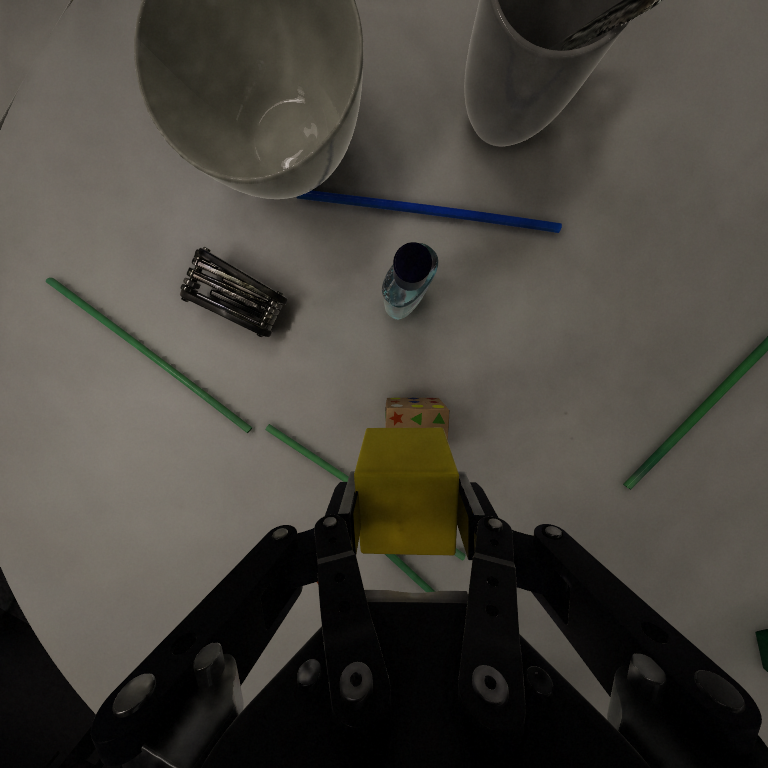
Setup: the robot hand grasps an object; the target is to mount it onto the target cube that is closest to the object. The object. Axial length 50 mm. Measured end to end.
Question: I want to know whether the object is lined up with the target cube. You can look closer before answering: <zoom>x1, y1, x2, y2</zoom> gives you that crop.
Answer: <zoom>280, 350, 490, 560</zoom>
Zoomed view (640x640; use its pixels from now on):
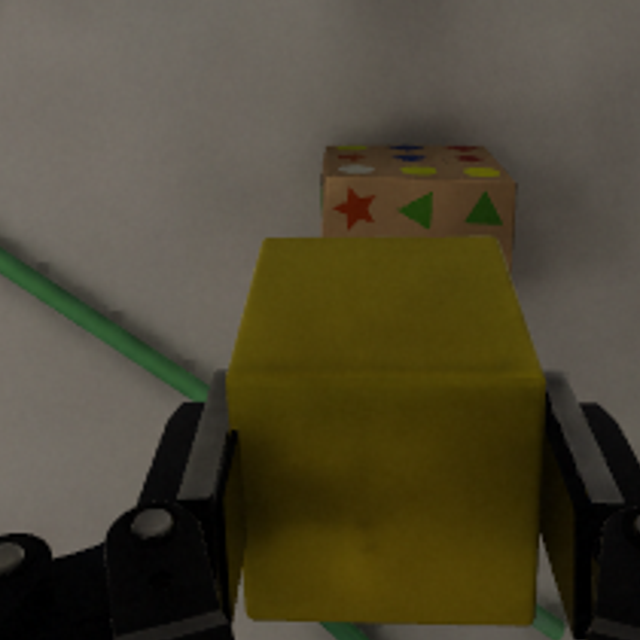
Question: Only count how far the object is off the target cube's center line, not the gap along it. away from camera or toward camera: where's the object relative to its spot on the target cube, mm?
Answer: toward camera, 6.1 mm
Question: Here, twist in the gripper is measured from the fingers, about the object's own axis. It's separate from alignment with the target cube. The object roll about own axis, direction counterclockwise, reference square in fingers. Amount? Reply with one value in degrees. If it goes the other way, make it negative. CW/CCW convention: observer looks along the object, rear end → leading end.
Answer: -0.1
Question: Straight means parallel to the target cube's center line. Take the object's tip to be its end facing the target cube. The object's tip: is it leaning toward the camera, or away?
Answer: toward
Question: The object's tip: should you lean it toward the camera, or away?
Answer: away
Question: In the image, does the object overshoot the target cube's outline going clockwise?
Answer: No.
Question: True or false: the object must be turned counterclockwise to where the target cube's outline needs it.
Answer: False
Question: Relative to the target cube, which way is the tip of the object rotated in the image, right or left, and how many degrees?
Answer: Right, 2.5 degrees
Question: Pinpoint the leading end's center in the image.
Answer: (380, 336)
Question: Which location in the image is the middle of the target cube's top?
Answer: (416, 272)
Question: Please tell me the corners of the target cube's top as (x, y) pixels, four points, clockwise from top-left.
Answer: (324, 176), (518, 182), (507, 367), (318, 359)
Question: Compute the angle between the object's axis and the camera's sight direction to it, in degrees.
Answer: 32.9
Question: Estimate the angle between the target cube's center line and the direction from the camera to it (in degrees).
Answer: 19.0
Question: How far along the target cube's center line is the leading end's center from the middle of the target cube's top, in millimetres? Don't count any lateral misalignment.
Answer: Can't tell exactly from this far: about 52 to 78 mm. A closer look would help.
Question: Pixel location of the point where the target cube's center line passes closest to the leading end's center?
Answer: (436, 356)
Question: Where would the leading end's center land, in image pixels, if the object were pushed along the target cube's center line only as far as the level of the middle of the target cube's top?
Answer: (373, 258)
